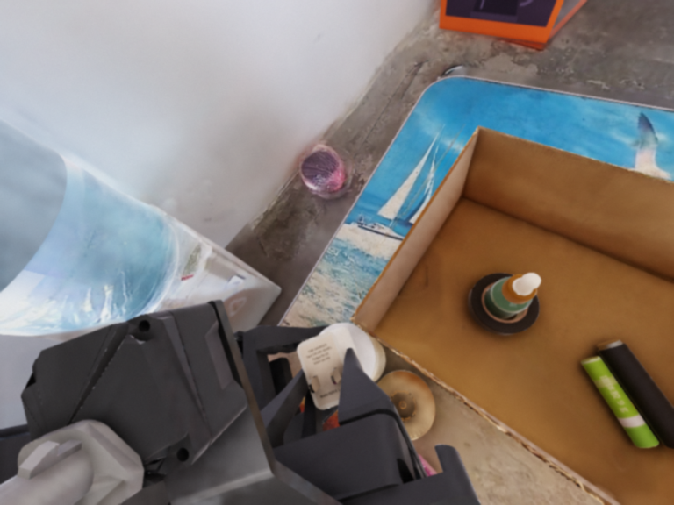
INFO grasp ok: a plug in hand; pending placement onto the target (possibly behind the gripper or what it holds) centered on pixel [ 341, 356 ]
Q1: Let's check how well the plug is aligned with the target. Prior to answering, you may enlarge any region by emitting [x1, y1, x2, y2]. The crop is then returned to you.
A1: [280, 300, 400, 420]
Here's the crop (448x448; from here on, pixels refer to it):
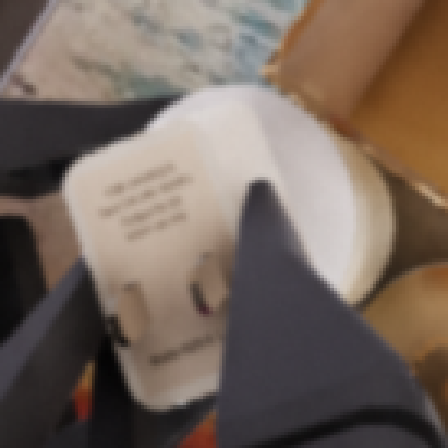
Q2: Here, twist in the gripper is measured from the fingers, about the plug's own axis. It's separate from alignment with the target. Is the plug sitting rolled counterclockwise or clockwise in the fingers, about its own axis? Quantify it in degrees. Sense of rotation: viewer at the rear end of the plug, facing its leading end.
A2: 2 degrees counterclockwise
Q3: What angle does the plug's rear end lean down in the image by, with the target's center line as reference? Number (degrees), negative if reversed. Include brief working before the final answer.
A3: Leading end at (226, 211)
50 mm back along its center line: (166, 264)
If it were straight, that would be at (153, 201)
The difference has a component of 63.2 px down in the image
At about 6.97 px/mm, that's 63.2 / 6.97 = 9.1 mm
Its rear end leans asin(9.1 / 50) = 10° that way, so its leading end points up in the image
=> 10
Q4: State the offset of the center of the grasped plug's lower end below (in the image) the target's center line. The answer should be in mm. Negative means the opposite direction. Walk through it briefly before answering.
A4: Leading end at (226, 211), target at (230, 211)
Gap along the axis ≈ 4.7 mm
Pushed straight on, it lands at (231, 212)
Its miss has a component of 0.9 px down in the image
Scale that way ≈ 5.26 px/mm
Offset = 0.9 / 5.26 = 0.2 mm
=> 0.2
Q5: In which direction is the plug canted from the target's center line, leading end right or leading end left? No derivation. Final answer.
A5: Left
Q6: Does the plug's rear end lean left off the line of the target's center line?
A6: No
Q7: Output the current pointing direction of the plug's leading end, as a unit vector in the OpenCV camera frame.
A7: [0.20, 0.19, 0.96]
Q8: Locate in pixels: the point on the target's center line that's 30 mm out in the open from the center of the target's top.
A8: (192, 206)
